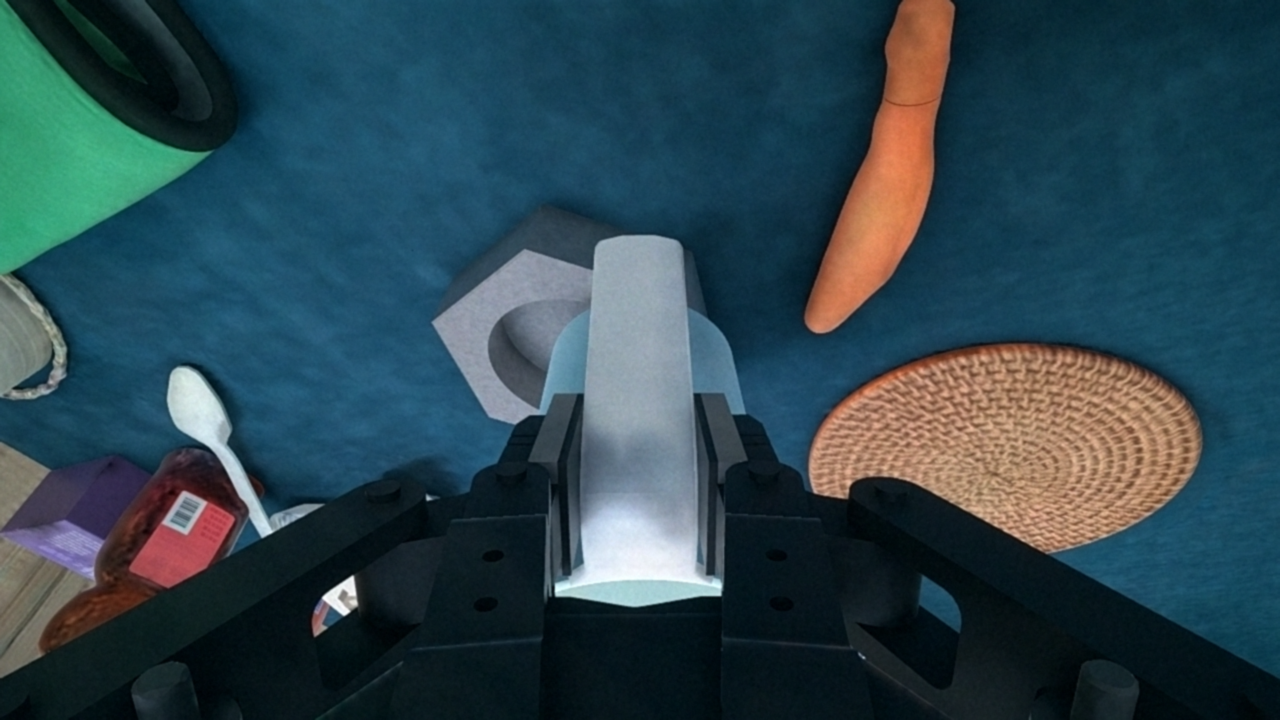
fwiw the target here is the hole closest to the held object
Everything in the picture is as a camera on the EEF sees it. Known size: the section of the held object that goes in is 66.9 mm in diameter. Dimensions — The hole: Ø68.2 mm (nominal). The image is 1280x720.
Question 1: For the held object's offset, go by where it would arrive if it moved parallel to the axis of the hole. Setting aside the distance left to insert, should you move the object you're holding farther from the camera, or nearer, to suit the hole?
Farther
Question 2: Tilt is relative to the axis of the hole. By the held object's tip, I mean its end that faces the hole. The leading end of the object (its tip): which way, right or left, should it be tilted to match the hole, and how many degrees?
Right, 7°
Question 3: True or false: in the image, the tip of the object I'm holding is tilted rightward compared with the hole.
False
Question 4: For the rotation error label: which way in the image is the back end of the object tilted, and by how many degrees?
Right, 7°
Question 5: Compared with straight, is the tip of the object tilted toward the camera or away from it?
The tip is tilted 3° away from the camera.
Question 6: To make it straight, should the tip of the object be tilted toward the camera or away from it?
The tip should be tilted 3° toward the camera.
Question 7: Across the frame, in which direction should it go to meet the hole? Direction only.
left
